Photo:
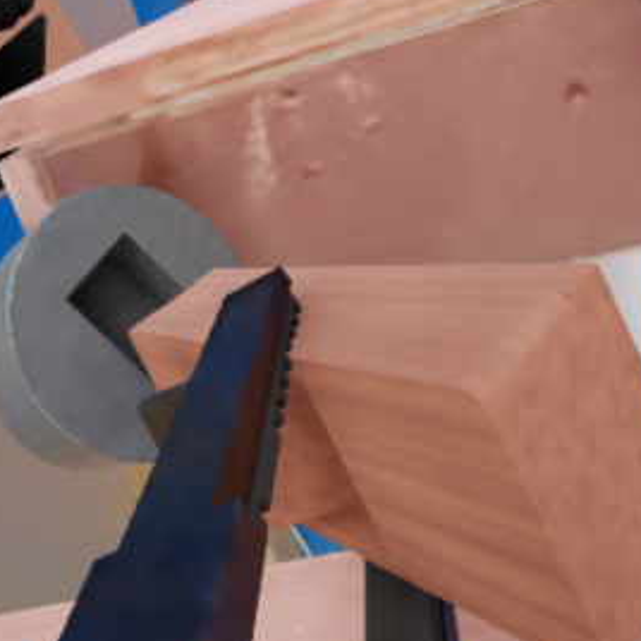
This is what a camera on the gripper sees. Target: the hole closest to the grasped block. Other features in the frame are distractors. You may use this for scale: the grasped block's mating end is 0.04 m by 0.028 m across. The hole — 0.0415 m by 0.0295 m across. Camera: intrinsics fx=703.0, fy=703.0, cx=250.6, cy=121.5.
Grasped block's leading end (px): [208, 366]
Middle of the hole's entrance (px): [145, 310]
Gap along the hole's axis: 35.8 mm
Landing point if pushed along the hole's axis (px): [142, 391]
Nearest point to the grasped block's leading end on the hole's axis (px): [207, 276]
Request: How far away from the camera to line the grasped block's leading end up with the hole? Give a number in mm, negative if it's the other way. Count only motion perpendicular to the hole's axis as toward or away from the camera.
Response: +10.8
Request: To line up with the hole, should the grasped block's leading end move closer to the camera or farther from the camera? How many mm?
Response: 10.8 mm farther
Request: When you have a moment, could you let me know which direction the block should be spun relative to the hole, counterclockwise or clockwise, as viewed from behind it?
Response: Counterclockwise
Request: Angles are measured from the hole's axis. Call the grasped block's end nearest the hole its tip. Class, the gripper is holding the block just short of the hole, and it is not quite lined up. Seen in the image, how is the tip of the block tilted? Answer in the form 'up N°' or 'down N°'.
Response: up 14°
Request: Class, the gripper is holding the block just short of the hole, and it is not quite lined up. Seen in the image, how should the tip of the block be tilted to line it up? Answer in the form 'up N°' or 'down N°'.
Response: down 14°
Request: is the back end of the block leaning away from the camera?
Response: no
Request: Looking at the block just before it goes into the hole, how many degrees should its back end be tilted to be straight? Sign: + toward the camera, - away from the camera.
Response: -11°
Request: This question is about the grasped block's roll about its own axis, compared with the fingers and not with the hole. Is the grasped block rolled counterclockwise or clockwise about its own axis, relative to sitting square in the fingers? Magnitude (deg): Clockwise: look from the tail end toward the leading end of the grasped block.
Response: 10 degrees clockwise
